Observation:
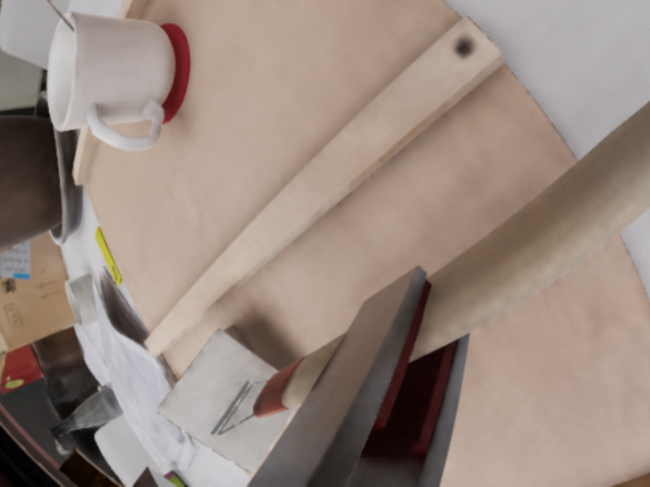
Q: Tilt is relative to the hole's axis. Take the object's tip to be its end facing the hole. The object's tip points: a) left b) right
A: a
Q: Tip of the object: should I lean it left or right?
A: Right.
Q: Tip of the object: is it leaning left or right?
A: Left.
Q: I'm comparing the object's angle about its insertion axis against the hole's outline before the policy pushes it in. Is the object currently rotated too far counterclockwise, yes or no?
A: No.
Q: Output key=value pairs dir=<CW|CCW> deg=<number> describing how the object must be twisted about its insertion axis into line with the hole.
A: dir=CCW deg=3
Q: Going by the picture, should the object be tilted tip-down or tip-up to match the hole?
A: tip-up
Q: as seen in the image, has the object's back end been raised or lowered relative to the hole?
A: it's been raised.
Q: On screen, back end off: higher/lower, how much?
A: Higher, 12°
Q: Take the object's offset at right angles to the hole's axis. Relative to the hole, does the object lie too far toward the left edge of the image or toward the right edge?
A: It lies too far toward the right edge.
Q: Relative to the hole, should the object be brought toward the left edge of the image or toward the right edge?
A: It should be brought toward the left edge.
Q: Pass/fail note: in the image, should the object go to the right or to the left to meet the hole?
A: To the left
